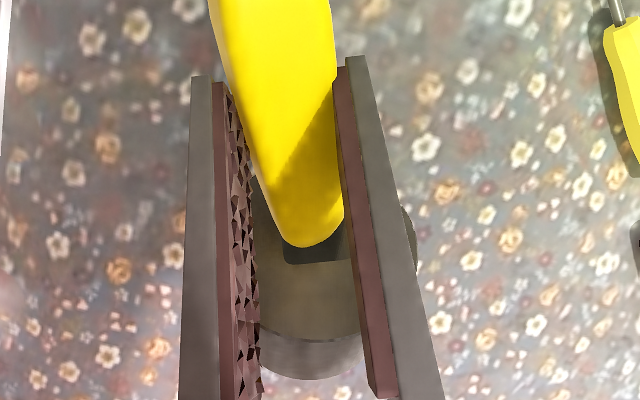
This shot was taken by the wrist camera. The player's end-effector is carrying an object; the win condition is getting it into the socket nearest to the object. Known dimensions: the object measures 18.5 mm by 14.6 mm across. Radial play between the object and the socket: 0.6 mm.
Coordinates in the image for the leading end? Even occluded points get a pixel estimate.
(310, 229)
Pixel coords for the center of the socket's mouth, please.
(316, 237)
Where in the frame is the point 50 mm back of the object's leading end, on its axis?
(280, 69)
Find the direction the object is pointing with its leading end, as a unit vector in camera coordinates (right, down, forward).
[0.09, 0.63, 0.77]
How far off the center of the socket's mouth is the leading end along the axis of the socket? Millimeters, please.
5.0 mm
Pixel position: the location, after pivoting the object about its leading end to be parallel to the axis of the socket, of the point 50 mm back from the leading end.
(325, 79)
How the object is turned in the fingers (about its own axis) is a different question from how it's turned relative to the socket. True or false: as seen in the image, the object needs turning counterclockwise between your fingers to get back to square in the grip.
False
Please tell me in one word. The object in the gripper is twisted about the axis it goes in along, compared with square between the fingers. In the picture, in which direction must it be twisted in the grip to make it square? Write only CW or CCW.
CW
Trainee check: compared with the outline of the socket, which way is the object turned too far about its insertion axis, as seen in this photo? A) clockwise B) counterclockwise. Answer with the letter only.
B
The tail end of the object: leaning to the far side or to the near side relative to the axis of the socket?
far side
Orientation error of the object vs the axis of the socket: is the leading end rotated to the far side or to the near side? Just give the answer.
near side
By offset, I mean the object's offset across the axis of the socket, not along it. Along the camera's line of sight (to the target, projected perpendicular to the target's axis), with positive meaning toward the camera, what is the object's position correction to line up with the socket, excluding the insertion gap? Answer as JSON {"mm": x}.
{"mm": -0.9}
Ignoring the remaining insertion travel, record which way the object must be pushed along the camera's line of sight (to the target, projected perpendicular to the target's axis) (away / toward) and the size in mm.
Away, 0.9 mm
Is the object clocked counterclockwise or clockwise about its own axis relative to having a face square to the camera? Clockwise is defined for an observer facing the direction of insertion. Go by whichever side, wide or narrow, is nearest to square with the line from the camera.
counterclockwise
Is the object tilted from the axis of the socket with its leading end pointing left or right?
right
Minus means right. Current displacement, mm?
1.9 mm
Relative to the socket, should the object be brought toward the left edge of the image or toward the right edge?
It should be brought toward the right edge.
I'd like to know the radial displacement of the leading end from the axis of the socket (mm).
2.1 mm
